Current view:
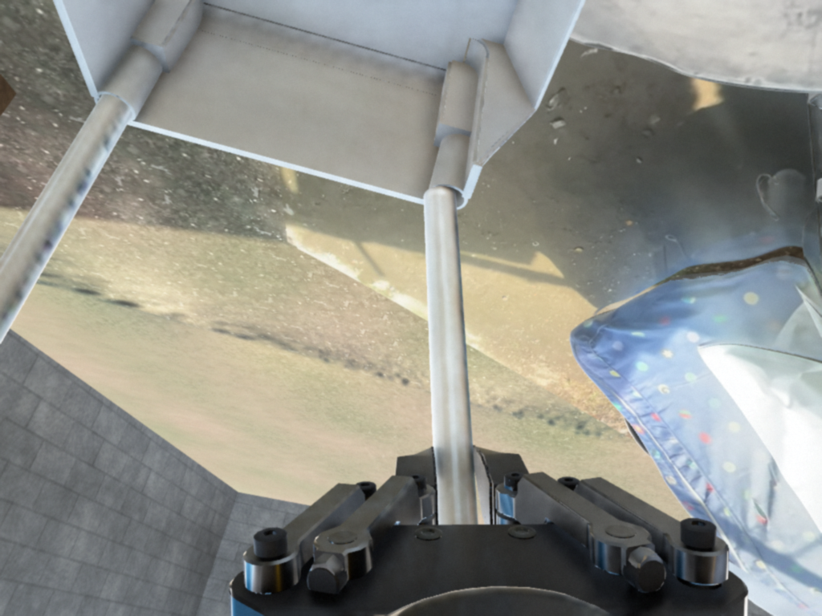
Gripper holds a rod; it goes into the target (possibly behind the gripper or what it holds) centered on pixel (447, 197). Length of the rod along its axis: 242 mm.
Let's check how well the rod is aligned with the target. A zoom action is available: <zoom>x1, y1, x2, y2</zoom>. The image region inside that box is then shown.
<zoom>330, 140, 500, 310</zoom>
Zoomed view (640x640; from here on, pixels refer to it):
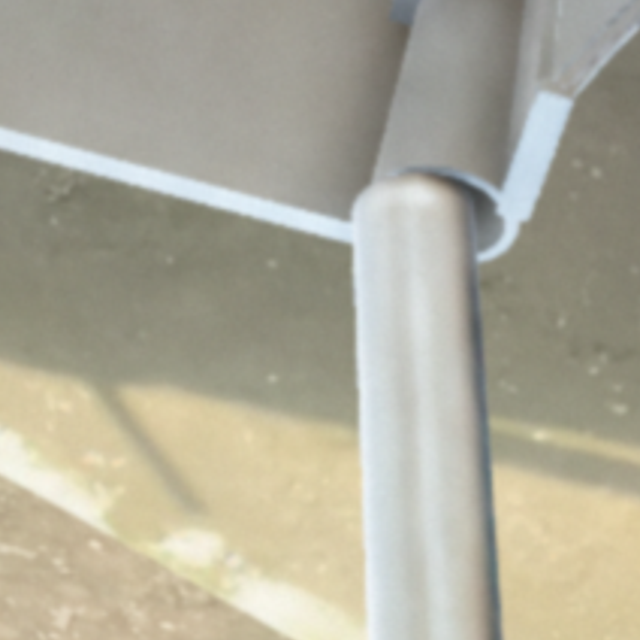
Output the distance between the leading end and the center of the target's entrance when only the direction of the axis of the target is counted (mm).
3.9 mm
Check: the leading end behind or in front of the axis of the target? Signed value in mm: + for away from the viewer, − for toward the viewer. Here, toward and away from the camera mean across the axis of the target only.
-5.0
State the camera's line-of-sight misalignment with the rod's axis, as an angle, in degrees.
52 deg
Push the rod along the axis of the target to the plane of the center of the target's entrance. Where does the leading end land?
(419, 183)
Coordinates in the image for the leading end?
(413, 209)
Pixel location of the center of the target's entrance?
(442, 216)
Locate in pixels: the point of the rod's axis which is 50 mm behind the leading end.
(432, 582)
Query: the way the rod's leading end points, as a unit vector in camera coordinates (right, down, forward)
[-0.02, -0.88, 0.48]
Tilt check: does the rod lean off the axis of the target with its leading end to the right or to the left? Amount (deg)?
left, 13 deg
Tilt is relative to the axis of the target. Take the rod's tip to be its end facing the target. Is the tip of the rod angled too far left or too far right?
Too far left
